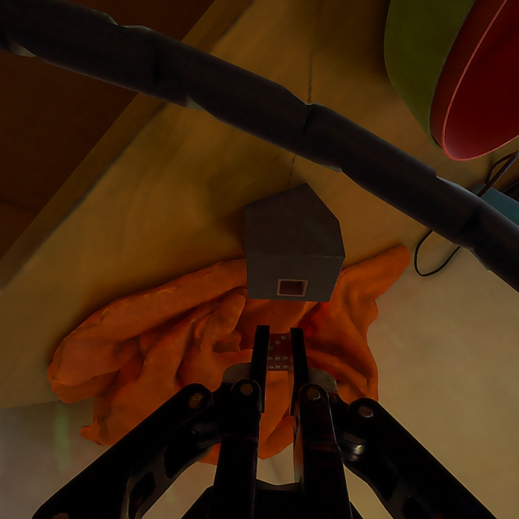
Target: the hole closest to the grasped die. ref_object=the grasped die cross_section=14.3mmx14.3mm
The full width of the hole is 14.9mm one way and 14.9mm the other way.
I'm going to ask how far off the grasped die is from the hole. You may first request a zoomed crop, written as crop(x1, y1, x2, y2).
crop(210, 240, 360, 390)
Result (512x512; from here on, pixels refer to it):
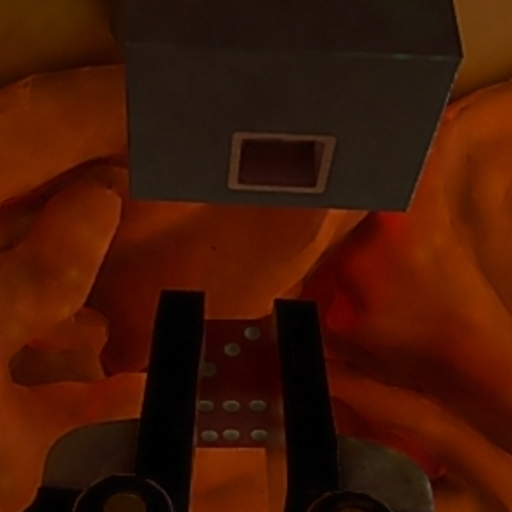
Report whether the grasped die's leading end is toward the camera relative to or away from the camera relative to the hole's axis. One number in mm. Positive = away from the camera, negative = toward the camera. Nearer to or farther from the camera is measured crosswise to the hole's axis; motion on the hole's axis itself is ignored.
3
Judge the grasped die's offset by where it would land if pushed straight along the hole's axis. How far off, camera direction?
3 mm too far from the camera.
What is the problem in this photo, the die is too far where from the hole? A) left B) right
A
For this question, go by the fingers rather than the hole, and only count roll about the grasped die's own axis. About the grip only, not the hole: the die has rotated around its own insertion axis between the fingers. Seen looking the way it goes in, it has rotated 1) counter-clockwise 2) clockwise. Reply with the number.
1
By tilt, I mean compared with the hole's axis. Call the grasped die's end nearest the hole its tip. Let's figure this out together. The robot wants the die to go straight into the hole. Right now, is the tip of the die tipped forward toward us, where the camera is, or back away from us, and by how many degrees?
Back away from us, 15 degrees.
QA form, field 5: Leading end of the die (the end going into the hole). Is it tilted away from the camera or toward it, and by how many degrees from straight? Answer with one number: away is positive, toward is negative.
15°
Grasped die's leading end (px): [232, 346]
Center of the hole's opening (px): [280, 163]
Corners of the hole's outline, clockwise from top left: [242, 137], [326, 141], [315, 188], [236, 184]
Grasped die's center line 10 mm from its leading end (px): [232, 398]
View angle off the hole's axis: 55°
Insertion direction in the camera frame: [0.05, -0.76, 0.64]
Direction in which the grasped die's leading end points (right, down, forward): [0.06, -0.57, 0.82]
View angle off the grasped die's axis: 50°
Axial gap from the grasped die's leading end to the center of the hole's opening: 34 mm
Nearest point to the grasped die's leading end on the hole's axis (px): [284, 340]
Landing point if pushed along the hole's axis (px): [234, 171]
